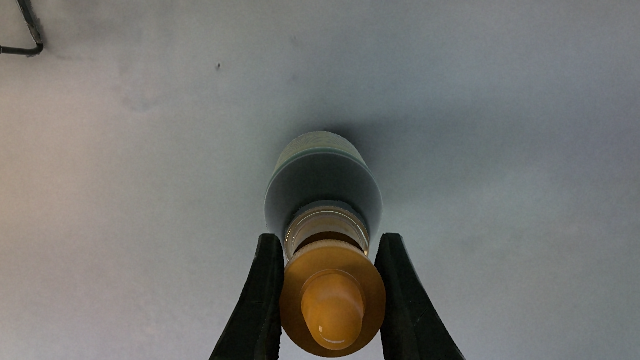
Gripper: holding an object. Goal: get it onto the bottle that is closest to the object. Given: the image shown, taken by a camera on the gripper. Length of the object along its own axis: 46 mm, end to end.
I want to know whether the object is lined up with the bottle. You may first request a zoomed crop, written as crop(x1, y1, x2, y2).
crop(240, 150, 450, 360)
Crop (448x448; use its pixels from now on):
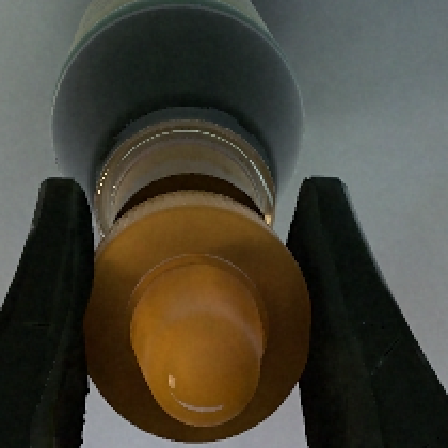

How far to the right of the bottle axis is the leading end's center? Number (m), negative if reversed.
-0.0004

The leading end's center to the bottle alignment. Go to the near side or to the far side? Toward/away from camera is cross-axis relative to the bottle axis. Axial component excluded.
Near side

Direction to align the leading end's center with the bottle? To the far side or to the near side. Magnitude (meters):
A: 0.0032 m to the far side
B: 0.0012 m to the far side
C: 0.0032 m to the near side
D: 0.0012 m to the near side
C

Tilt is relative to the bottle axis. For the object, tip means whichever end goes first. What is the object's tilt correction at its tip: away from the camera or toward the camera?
The tip needs 16° toward the camera.

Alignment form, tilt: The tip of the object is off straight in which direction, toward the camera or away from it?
The tip is off straight by 16° away from the camera.
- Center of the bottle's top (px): [189, 251]
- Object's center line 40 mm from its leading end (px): [202, 364]
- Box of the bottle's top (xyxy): [106, 172, 272, 327]
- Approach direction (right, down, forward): [-0.02, -0.22, 0.98]
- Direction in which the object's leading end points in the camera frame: [-0.01, 0.06, 1.00]

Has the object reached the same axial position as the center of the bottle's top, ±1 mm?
No
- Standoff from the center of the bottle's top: 0.0092 m
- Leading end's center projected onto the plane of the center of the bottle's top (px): [188, 271]
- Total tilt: 16°
